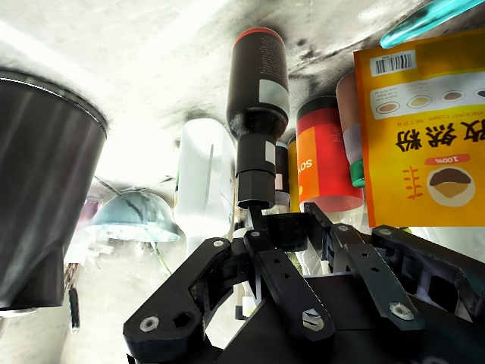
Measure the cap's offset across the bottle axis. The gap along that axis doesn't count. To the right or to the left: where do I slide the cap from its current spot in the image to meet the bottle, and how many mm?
To the left, 17.6 mm

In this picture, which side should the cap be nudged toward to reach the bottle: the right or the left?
It should be nudged toward the left.

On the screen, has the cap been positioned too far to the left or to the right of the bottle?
It has been positioned too far to the right.

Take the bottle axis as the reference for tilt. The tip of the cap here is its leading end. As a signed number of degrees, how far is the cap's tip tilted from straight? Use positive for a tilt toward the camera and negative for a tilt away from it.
+12°

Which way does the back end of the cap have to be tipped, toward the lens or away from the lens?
Toward the lens

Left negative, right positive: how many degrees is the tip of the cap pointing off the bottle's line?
-5°

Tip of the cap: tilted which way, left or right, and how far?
5° to the left
